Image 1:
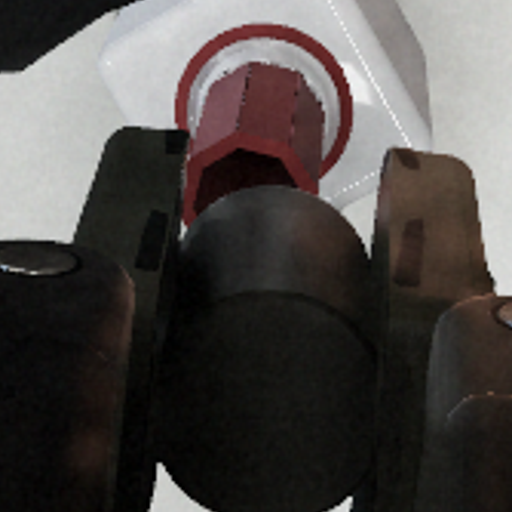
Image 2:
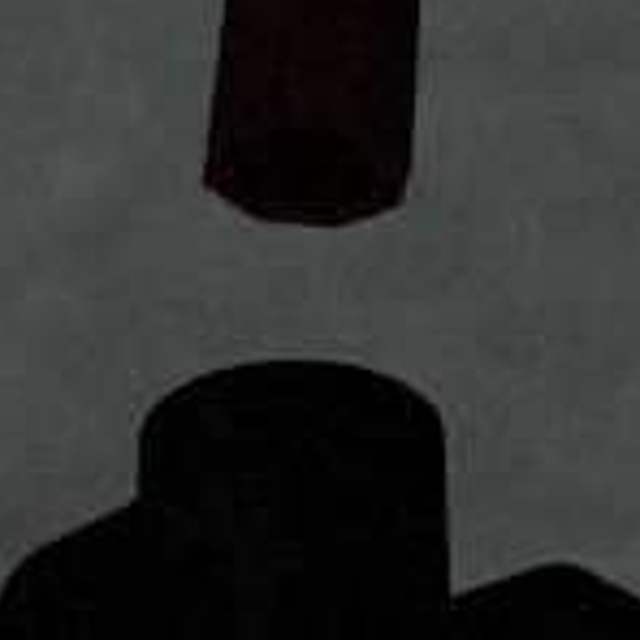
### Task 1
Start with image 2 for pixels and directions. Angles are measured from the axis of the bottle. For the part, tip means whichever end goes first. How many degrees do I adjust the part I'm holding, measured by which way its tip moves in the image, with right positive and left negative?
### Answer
4.0°

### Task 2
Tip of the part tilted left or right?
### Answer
Left

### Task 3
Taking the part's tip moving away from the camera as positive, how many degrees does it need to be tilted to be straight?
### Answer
-2.2°

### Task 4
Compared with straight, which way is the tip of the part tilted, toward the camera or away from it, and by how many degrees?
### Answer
Away from the camera, 2.2°

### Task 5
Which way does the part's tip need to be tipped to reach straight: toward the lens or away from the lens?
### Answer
Toward the lens, by 2.2°.

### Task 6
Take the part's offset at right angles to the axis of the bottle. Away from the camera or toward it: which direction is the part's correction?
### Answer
Toward the camera.

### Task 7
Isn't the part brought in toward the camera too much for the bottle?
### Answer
No

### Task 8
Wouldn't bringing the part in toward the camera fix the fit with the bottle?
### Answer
Yes
